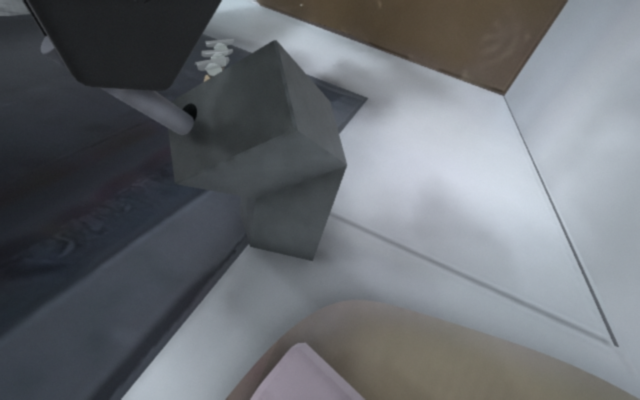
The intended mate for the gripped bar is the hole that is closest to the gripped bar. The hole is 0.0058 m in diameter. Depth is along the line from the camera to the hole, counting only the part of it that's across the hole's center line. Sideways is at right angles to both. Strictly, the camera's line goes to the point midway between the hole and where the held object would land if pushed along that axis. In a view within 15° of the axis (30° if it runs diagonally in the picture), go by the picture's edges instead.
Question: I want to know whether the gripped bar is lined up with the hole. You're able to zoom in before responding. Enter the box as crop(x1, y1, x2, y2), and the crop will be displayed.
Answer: crop(110, 70, 230, 190)
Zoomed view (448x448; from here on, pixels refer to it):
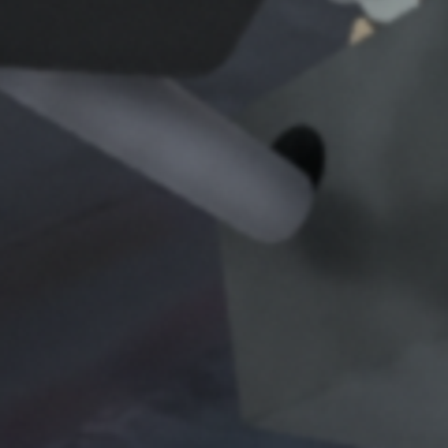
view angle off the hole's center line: 53.0°
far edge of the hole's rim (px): (266, 155)
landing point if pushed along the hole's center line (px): (310, 219)
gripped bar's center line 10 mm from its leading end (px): (142, 118)
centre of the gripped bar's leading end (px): (282, 207)
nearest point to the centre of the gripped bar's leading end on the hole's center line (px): (266, 154)
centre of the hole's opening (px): (293, 166)
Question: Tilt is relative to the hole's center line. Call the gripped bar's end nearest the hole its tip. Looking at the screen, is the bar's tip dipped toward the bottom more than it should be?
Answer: Yes
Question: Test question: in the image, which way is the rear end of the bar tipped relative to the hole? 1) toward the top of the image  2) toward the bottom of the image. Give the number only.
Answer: 1
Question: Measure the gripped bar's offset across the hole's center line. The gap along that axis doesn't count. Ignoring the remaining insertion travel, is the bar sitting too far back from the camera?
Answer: No.
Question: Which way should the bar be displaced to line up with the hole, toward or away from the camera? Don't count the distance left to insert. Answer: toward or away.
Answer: away
